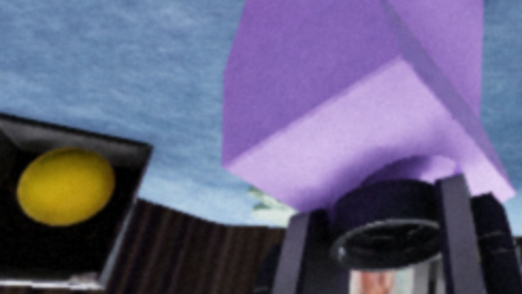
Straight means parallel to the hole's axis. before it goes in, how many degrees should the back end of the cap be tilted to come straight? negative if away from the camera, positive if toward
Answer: +5°

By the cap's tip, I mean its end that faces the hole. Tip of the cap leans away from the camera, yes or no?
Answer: No

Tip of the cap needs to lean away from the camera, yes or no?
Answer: Yes

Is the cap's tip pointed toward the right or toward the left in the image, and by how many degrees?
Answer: Toward the right, 10°

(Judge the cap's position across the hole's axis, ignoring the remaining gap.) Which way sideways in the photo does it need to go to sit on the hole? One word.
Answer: right

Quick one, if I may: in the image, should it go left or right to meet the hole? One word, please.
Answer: right

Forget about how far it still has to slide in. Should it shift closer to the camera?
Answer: No

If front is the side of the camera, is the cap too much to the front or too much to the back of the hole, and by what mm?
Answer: Too much to the front, 2.8 mm.

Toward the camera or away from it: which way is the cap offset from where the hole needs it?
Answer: Toward
